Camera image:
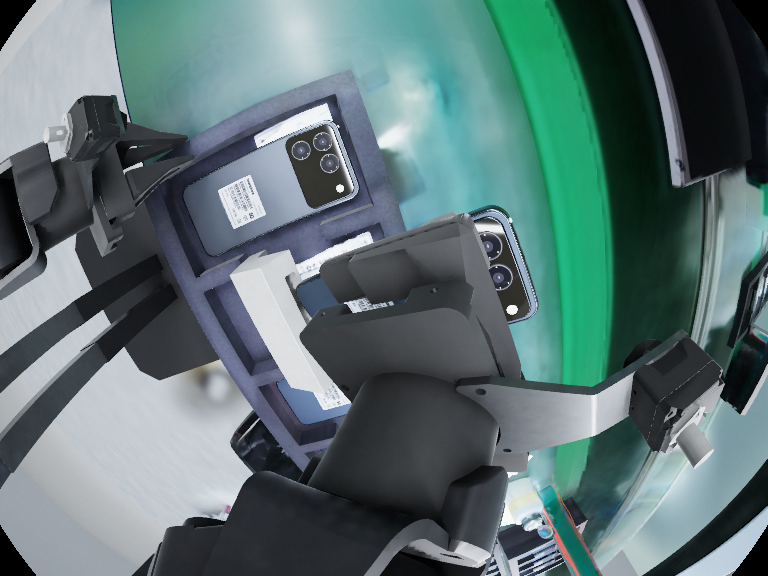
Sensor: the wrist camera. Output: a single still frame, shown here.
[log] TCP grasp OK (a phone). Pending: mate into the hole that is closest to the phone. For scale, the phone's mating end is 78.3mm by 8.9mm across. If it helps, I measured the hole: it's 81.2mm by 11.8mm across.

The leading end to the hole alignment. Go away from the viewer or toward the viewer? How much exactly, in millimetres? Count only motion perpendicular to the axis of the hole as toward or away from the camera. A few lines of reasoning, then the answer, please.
Leading end at (320, 324), hole at (310, 319)
Gap along the axis ≈ 4.8 mm
Pushed straight in, it lands at (316, 324)
Its miss has a component of 5.8 px away from the viewer
Scale that way ≈ 0.88 px/mm
Offset = 5.8 / 0.88 = 6.6 mm
=> toward, 6.6 mm

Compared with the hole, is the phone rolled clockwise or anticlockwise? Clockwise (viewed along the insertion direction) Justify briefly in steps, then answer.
Across its leading end, its midline runs from (296, 293) to (342, 353)
Matched to the hole, that would run from (299, 290) to (340, 356)
So it's rolled about 6° anticlockwise
=> anticlockwise

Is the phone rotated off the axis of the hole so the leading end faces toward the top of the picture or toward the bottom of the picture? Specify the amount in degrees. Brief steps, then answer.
Leading end at (320, 324)
50 mm back along its center line: (370, 310)
If it were straight, that would be at (371, 324)
The difference has a component of 14.0 px toward the top of the picture
At about 1.42 px/mm, that's 14.0 / 1.42 = 9.9 mm
Its back end leans asin(9.9 / 50) = 11° that way, so its leading end points toward the bottom of the picture
=> down, 11 deg
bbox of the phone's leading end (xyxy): [295, 292, 343, 355]
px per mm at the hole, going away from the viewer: 0.9
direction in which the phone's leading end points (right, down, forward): [-0.82, 0.28, 0.50]
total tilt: 11 deg
